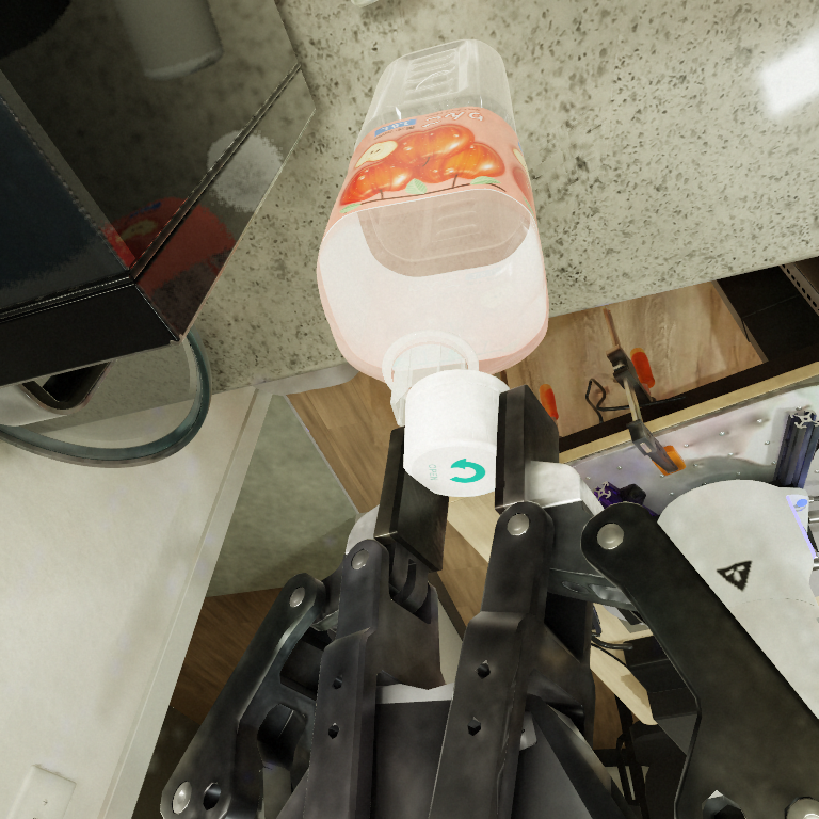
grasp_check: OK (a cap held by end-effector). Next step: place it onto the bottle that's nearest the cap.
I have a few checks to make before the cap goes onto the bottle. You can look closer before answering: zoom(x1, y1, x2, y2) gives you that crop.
zoom(340, 280, 600, 540)
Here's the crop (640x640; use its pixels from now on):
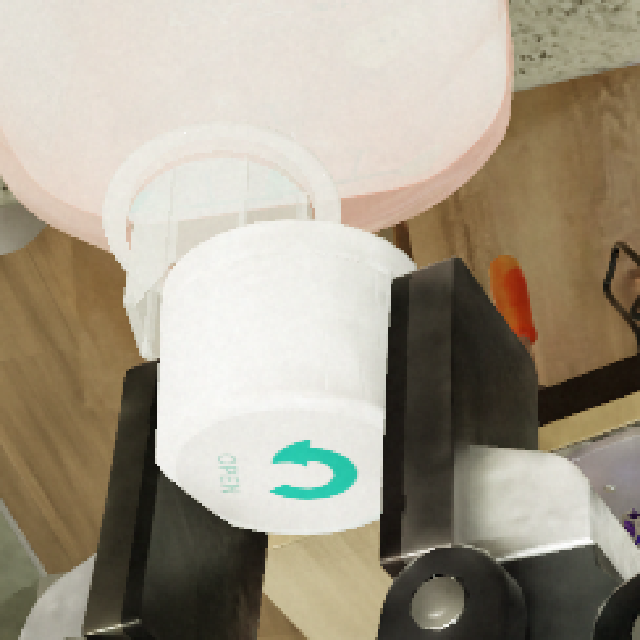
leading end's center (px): [293, 302]
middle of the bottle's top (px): [223, 319]
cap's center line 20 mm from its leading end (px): [291, 449]
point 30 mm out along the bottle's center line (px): [214, 505]
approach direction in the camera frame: [0.06, -0.69, 0.72]
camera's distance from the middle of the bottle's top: 18.1 cm
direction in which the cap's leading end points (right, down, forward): [0.06, -0.80, 0.59]
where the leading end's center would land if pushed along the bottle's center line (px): [292, 256]
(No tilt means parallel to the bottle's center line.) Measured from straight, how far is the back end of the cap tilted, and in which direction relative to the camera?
10°, away from the camera
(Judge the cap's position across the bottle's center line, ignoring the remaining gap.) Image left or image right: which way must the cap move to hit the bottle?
Image left
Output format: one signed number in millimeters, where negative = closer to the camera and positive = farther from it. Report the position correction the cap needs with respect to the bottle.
10.7
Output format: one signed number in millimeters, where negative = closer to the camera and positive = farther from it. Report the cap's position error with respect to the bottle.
-10.7
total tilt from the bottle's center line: 10°
